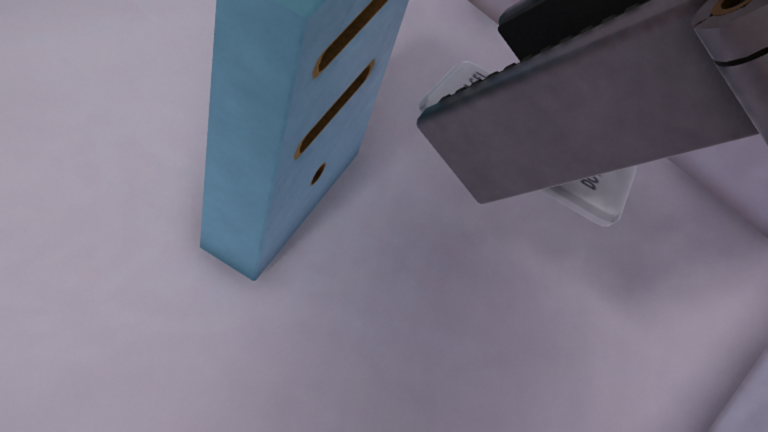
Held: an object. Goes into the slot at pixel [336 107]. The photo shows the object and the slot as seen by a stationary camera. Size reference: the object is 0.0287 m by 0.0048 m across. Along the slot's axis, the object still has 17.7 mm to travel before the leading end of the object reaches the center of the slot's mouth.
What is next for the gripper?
Twist the object 19° counterclockwise, as seen from its rear end. Move the object 16 mm down in the image and 8 mm away from the camera. Then guide it straight in.

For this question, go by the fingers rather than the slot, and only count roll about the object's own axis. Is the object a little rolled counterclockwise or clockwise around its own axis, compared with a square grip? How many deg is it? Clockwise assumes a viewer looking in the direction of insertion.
Clockwise, 18°

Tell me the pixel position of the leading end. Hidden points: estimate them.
[437, 83]

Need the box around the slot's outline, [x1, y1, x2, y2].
[299, 64, 369, 153]

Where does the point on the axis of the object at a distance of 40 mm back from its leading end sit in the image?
[605, 181]

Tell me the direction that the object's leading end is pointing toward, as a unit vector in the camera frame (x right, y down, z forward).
[-0.85, -0.52, 0.11]

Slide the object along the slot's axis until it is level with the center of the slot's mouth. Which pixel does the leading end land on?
[366, 40]
